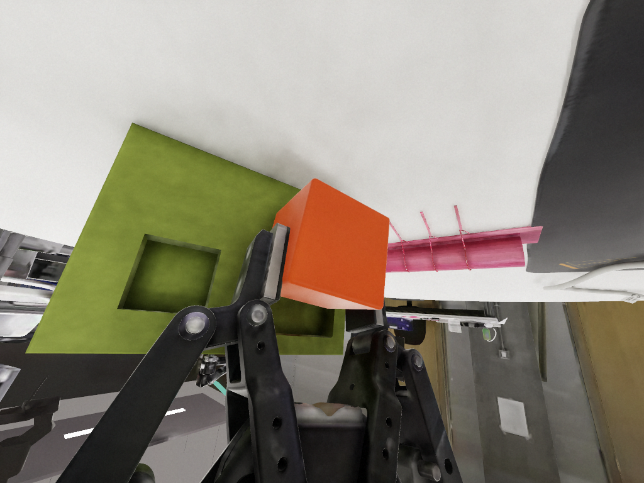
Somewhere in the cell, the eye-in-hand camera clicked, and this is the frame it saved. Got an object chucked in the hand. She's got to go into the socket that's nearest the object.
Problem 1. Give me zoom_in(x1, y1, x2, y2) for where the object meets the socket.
zoom_in(160, 130, 390, 360)
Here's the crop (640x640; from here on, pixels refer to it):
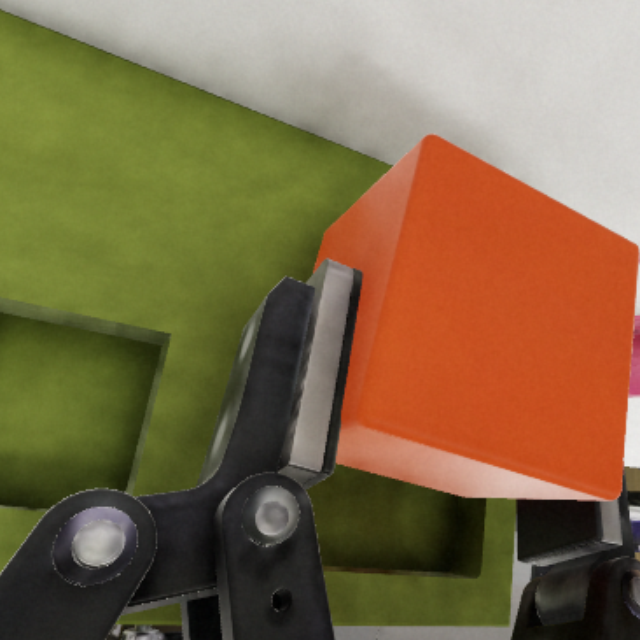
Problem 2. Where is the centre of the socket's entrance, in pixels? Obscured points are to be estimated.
[401, 459]
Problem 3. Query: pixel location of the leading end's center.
[395, 364]
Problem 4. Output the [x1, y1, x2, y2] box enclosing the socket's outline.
[277, 332, 495, 579]
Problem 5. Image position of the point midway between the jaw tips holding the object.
[453, 324]
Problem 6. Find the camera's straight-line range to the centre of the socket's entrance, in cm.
15.5 cm
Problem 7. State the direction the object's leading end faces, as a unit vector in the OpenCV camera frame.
[-0.52, 0.24, 0.82]
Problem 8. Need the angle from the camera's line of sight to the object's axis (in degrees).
28
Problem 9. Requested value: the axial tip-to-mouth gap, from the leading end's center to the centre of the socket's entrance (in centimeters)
0.9
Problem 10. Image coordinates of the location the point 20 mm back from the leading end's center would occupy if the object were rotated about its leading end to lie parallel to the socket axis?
[440, 349]
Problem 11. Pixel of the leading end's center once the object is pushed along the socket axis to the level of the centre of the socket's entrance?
[379, 370]
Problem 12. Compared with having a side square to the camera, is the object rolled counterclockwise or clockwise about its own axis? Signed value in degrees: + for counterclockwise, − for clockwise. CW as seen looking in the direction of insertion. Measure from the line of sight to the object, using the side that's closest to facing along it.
-36
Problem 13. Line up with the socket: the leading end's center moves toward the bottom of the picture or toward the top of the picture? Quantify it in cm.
2.2 cm down
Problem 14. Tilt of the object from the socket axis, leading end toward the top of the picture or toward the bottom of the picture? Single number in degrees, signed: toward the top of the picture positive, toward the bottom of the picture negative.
-1
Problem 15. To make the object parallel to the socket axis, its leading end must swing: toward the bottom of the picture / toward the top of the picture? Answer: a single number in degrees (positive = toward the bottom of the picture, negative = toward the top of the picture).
-1
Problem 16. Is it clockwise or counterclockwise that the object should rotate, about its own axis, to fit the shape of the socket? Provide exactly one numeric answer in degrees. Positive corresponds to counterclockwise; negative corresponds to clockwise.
+6
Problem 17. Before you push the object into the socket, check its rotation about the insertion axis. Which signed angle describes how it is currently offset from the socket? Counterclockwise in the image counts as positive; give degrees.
-6°
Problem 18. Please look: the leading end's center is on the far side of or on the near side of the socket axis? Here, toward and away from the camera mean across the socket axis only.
near side
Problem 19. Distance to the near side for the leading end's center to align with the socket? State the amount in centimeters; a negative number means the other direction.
-0.2
